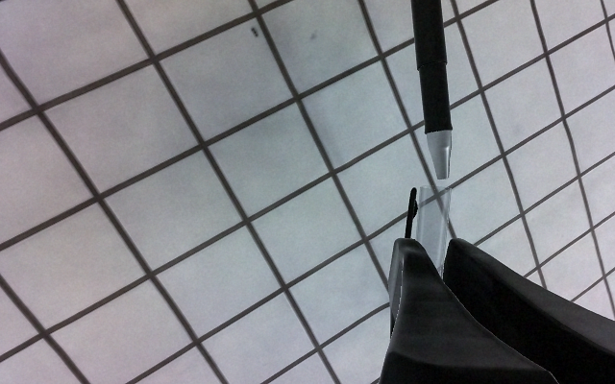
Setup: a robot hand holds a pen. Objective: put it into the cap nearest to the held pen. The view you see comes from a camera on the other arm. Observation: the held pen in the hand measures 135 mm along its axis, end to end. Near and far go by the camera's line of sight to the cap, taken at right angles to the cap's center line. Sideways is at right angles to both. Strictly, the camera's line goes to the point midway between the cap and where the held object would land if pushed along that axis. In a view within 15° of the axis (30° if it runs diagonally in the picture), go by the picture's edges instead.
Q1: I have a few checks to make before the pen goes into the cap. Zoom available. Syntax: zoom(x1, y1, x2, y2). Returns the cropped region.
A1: zoom(390, 90, 510, 210)
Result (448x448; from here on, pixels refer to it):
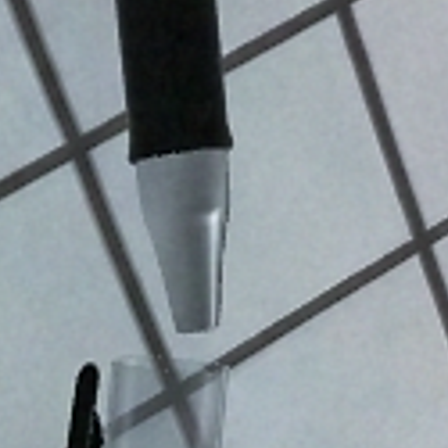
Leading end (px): (197, 332)
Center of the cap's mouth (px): (169, 363)
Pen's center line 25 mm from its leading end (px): (169, 46)
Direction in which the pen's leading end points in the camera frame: [0.10, 1.00, 0.00]
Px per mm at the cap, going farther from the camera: 1.3
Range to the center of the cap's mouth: 11.9 cm
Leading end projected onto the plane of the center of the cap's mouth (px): (194, 364)
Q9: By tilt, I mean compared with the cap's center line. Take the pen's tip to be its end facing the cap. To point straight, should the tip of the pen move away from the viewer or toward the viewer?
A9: away
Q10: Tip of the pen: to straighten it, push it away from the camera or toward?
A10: Away
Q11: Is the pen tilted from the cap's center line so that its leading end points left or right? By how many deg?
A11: Right, 10°
